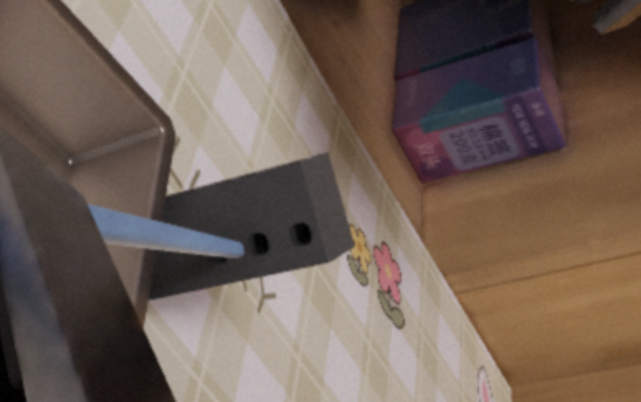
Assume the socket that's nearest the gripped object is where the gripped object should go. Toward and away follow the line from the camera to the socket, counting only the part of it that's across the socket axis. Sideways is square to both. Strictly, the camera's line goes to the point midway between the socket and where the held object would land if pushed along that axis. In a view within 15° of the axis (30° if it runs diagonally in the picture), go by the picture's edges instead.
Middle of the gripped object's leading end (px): (237, 250)
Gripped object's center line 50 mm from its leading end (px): (188, 241)
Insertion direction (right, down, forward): [0.46, -0.10, 0.88]
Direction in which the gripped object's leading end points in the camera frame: [0.29, 0.16, 0.94]
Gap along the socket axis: 10.1 mm
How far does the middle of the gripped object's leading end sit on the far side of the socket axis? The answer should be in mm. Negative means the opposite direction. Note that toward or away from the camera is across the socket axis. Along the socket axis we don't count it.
2.2
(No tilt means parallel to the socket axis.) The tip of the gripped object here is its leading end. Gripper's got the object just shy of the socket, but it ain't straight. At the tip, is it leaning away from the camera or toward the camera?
Away
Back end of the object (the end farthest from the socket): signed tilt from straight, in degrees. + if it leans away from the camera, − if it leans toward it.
-16.5°
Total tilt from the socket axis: 18.5°
